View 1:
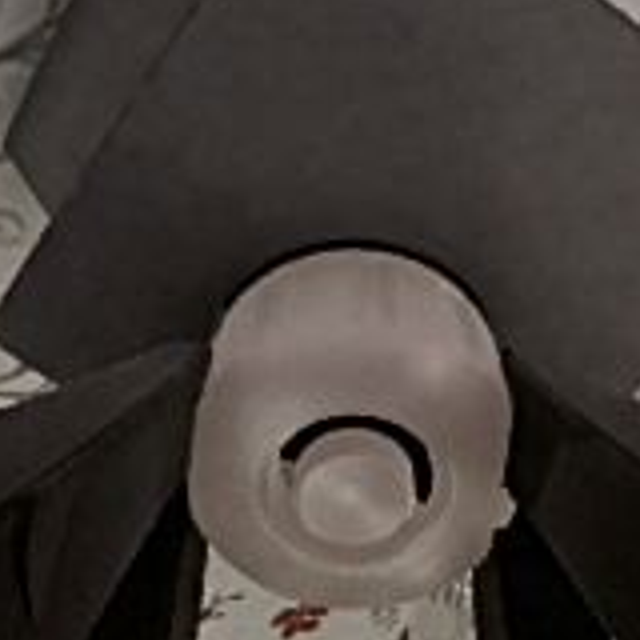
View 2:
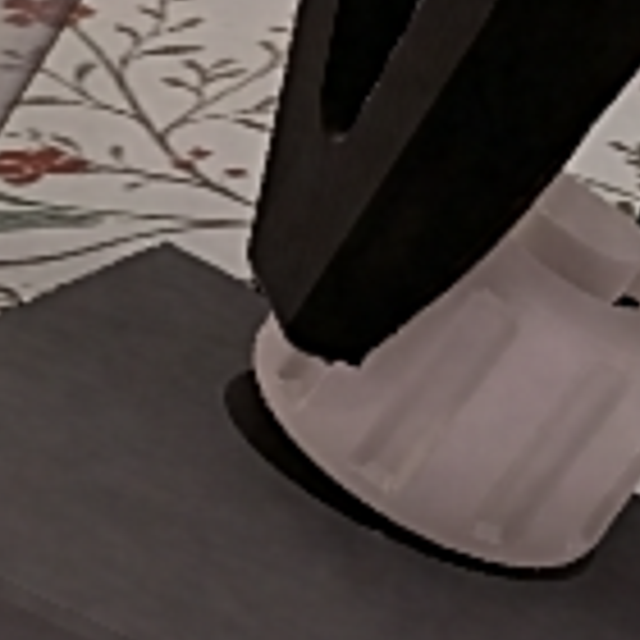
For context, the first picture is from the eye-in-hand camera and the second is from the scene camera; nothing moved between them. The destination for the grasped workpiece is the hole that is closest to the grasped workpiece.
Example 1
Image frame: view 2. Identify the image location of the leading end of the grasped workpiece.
(437, 435)
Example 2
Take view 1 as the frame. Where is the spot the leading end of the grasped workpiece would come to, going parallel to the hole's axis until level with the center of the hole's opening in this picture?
(353, 367)
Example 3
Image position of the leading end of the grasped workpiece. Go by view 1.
(353, 385)
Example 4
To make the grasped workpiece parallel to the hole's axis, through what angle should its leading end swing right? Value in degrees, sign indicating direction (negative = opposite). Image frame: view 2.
6
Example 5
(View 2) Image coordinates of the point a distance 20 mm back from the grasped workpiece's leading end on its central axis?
(583, 233)
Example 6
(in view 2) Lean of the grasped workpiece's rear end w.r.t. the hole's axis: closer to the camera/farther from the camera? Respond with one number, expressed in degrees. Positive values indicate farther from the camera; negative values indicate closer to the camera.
-9
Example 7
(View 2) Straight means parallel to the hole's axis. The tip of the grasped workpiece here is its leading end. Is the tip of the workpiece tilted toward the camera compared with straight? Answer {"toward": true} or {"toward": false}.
{"toward": false}
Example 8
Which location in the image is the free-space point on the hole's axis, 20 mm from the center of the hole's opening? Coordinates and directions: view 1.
(354, 501)
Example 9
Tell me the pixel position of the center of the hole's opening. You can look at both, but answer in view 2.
(418, 472)
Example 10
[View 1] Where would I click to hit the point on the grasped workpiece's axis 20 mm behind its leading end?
(353, 494)
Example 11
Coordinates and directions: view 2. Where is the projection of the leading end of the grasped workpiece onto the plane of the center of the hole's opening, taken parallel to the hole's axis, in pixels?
(417, 471)
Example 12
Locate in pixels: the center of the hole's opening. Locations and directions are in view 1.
(352, 366)
